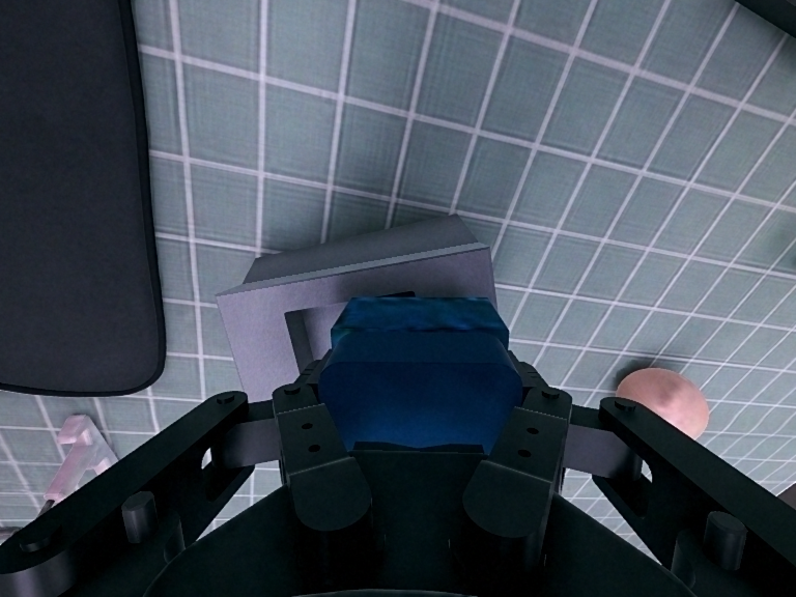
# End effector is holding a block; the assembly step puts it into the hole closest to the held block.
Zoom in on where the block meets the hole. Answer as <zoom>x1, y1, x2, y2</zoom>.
<zoom>170, 160, 570, 560</zoom>
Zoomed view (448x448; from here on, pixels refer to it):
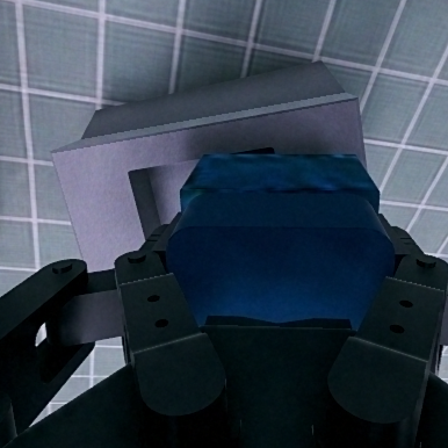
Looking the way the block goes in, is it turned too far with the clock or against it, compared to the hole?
With it
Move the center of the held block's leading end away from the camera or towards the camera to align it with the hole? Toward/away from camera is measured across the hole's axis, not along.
away
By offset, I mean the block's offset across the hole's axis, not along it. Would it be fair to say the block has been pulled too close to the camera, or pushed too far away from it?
pulled
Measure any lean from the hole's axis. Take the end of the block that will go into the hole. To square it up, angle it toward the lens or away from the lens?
Away from the lens
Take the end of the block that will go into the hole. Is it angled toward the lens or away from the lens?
Toward the lens
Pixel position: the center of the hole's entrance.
(214, 228)
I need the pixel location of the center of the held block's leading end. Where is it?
(278, 224)
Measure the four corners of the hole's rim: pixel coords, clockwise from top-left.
(127, 171), (273, 146), (297, 282), (161, 301)
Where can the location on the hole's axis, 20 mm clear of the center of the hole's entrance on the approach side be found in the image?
(206, 249)
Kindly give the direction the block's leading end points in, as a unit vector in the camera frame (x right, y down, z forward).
[0.06, -0.29, 0.95]
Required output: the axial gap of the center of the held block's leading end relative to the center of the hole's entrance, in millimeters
4 mm
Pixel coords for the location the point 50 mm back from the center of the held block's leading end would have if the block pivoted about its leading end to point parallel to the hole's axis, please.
(280, 289)
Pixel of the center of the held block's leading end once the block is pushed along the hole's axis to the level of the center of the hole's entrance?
(278, 220)
